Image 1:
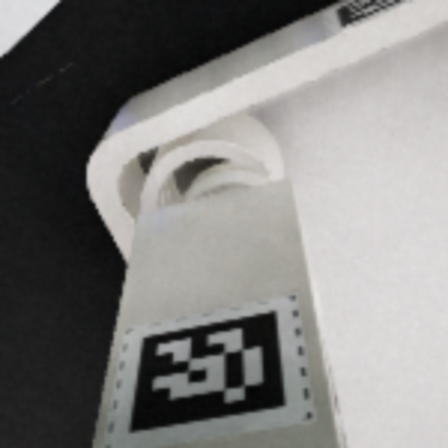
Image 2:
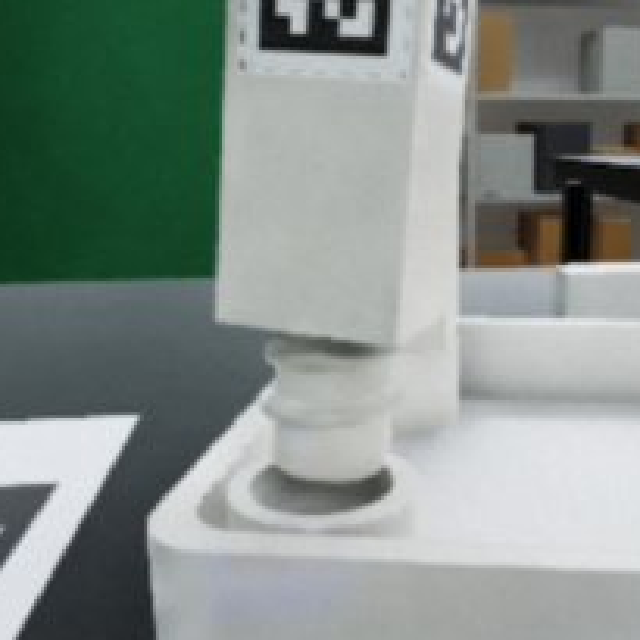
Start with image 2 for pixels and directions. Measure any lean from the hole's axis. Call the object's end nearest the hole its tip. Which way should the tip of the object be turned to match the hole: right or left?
Right
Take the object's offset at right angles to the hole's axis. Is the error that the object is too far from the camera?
Yes
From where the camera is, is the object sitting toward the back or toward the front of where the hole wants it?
back
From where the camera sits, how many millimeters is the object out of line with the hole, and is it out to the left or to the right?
1.2 mm, to the right
